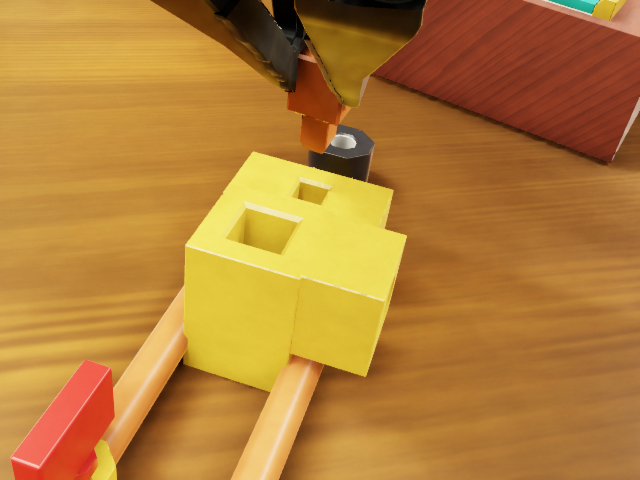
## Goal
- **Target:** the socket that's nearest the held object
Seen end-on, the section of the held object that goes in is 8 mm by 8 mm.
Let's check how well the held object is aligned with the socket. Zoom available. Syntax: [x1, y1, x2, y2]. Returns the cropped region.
[240, 70, 440, 270]
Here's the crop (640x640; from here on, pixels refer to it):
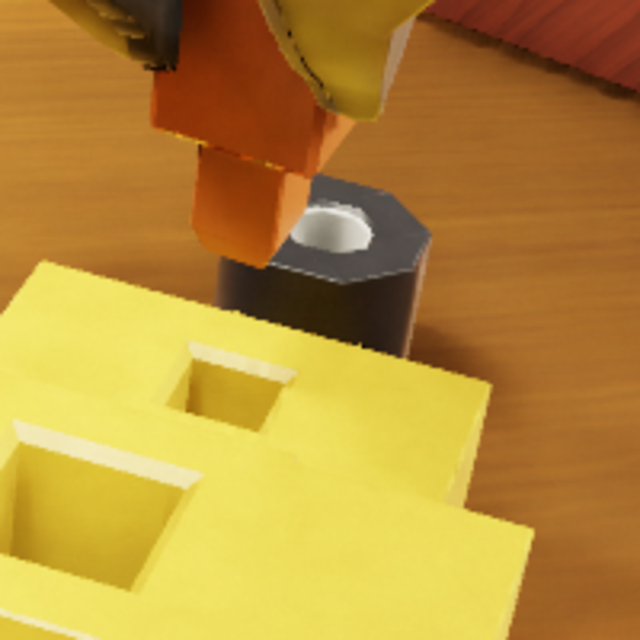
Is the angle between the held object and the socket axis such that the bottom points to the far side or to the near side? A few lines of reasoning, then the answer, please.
Bottom at (244, 245)
20 mm back along its center line: (271, 44)
If it were straight, that would be at (274, 38)
The difference has a component of 5.5 px to the near side
At about 5.52 px/mm, that's 5.5 / 5.52 = 1.0 mm
Its upper end leans asin(1.0 / 20) = 3° that way, so its bottom points to the far side
So: Far side
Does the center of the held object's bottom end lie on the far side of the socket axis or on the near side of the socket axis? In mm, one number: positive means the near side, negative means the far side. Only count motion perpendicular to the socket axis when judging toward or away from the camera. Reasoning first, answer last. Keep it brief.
Bottom at (244, 245), socket at (226, 386)
Gap along the axis ≈ 11.4 mm
Pushed straight in, it lands at (229, 352)
Its miss has a component of 34.9 px to the far side
Scale that way ≈ 6.28 px/mm
Offset = 34.9 / 6.28 = 5.6 mm
So: -5.6
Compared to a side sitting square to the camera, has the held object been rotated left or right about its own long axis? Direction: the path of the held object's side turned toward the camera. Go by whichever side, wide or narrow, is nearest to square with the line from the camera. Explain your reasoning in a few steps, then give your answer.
Across its bottom, its midline runs from (209, 233) to (280, 257)
Square to the camera, that would run from (206, 240) to (283, 250)
So it's rolled about 18° left
So: Left
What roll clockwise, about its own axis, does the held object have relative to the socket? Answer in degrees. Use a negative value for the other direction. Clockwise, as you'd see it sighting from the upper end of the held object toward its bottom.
5
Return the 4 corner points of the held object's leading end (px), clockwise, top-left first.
(224, 215), (294, 238), (265, 276), (193, 252)
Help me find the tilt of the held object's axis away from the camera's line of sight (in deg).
56 deg
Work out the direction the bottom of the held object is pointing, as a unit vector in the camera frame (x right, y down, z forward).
[-0.11, 0.74, 0.66]
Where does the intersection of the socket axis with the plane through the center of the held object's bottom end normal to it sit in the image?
(241, 279)
